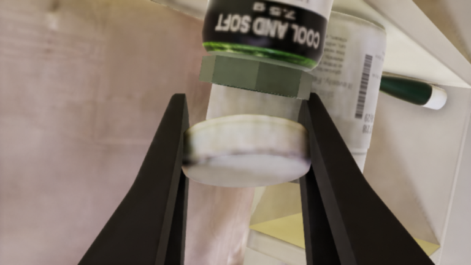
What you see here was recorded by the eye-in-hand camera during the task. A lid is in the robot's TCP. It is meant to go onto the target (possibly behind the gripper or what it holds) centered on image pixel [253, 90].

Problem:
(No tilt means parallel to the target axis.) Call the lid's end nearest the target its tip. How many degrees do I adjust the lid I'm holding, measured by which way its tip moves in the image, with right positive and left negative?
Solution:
11°

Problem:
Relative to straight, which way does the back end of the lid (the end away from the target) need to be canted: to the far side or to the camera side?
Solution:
Far side
